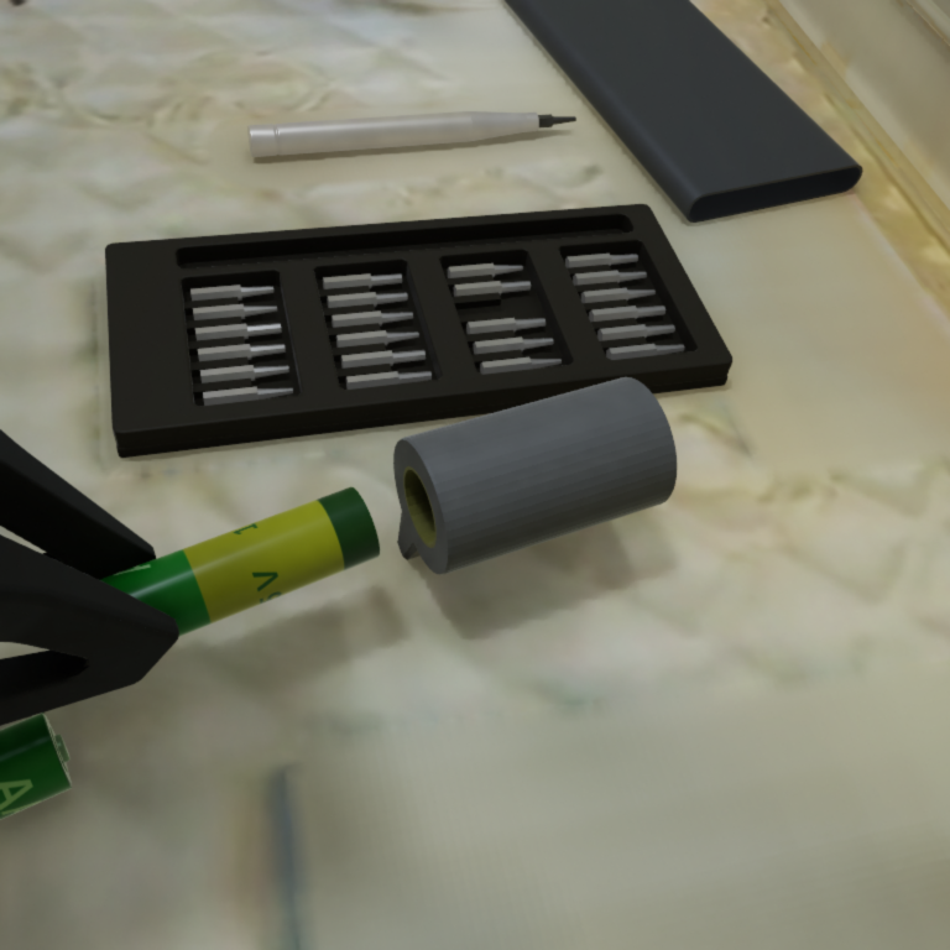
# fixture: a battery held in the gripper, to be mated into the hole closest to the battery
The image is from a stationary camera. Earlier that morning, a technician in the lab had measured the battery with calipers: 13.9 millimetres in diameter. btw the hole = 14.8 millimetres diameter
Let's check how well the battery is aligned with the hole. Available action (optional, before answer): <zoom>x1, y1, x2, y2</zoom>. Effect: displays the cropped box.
<zoom>120, 300, 530, 710</zoom>
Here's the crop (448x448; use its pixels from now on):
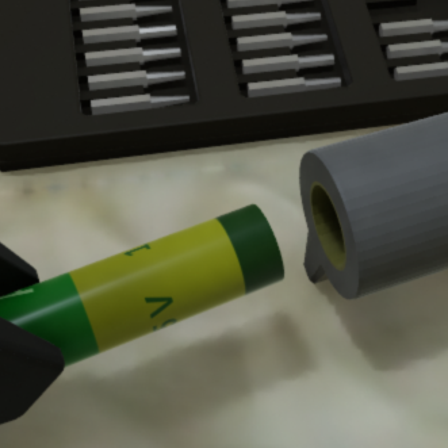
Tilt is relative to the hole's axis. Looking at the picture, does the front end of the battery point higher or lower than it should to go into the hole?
higher
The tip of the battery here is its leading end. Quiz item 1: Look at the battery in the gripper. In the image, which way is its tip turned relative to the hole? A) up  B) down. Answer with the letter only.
A
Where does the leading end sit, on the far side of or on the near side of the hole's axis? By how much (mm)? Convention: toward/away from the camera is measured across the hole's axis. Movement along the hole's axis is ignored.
Near side, 2.3 mm
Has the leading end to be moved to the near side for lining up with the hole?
No
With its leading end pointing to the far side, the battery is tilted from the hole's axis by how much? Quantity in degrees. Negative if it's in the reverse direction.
+0.4
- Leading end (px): (269, 241)
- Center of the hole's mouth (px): (327, 226)
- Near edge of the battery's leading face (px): (278, 238)
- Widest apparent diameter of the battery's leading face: 83 px
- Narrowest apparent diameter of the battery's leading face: 19 px
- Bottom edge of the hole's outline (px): (340, 267)
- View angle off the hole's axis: 74.2°
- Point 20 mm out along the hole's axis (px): (217, 259)
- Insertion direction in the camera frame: [0.91, -0.27, 0.33]
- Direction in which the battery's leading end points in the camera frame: [0.88, -0.34, 0.34]
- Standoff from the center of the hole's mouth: 11.3 mm
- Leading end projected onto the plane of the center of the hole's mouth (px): (330, 223)
